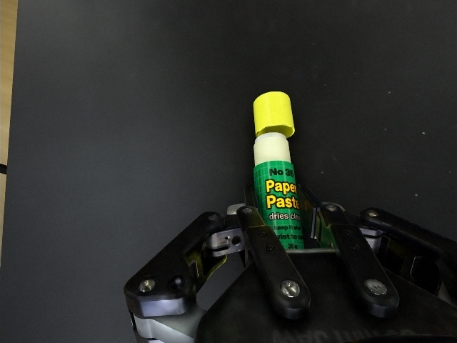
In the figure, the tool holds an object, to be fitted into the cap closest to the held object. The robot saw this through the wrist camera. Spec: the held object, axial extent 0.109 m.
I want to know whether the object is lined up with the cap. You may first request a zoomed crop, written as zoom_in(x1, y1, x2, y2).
zoom_in(180, 100, 370, 290)
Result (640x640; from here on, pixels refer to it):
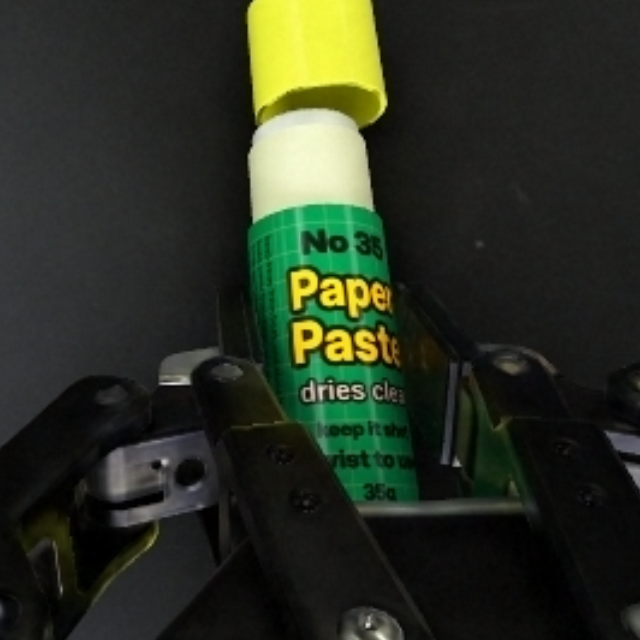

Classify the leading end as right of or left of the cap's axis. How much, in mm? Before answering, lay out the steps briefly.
Leading end at (304, 134), cap at (320, 114)
Gap along the axis ≈ 3.9 mm
Pushed straight in, it lands at (302, 119)
Its miss has a component of 17.8 px left
Scale that way ≈ 4.32 px/mm
Offset = 17.8 / 4.32 = 4.1 mm
Answer: 4.1 mm left

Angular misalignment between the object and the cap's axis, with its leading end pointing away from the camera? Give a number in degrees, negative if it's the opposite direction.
4

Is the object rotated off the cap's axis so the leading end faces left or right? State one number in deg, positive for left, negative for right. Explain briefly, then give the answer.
Leading end at (304, 134)
50 mm back along its center line: (324, 341)
If it were straight, that would be at (327, 344)
The difference has a component of 2.2 px left
At about 4.75 px/mm, that's 2.2 / 4.75 = 0.5 mm
Its rear end leans asin(0.5 / 50) = 1° that way, so its leading end points right
Answer: -1

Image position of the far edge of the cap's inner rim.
(322, 138)

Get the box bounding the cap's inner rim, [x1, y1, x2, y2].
[261, 85, 381, 139]

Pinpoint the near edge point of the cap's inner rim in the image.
(317, 86)

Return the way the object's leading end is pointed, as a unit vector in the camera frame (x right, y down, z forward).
[-0.02, -0.93, 0.37]

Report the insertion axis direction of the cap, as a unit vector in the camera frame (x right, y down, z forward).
[-0.04, -0.95, 0.30]

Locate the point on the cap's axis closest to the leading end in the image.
(321, 129)
